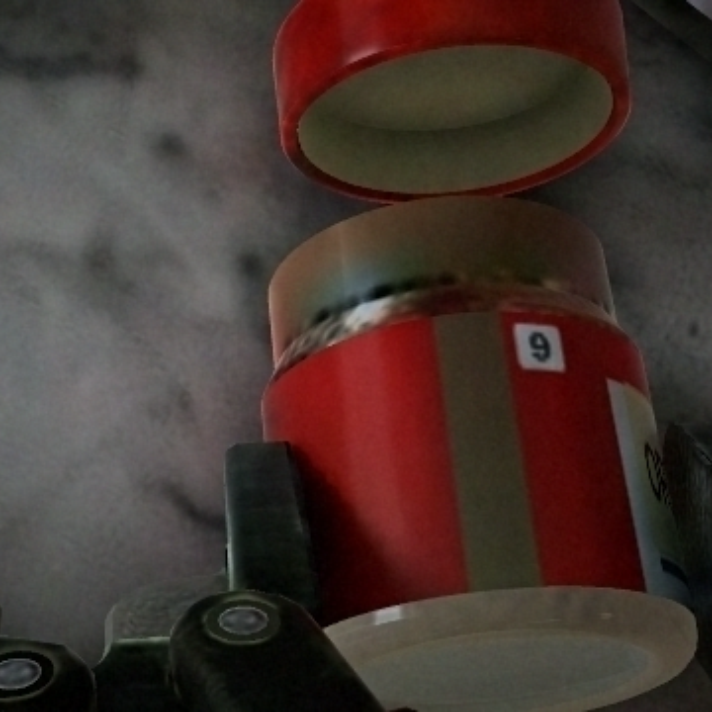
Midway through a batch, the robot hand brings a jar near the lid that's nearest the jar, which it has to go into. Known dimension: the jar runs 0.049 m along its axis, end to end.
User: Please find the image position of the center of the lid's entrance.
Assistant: (453, 130)
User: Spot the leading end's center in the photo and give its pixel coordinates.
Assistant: (434, 284)
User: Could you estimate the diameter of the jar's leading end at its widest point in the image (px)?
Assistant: 338 px
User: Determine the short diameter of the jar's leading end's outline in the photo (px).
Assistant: 157 px
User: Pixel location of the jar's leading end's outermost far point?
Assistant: (443, 354)
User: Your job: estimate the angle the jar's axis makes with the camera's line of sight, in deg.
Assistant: 62 degrees
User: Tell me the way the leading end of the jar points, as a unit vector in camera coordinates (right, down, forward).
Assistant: [-0.06, -0.90, 0.44]
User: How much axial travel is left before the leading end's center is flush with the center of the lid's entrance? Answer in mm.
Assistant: 21 mm
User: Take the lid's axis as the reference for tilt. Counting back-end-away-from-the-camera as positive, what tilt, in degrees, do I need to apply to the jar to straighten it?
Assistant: 6 degrees
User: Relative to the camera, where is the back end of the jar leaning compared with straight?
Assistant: Toward the camera
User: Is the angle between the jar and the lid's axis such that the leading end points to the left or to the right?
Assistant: Left
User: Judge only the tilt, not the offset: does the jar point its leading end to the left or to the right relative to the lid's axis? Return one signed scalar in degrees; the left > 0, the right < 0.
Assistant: 2
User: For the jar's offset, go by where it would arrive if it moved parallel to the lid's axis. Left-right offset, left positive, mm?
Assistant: 4 mm
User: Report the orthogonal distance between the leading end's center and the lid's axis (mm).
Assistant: 4 mm
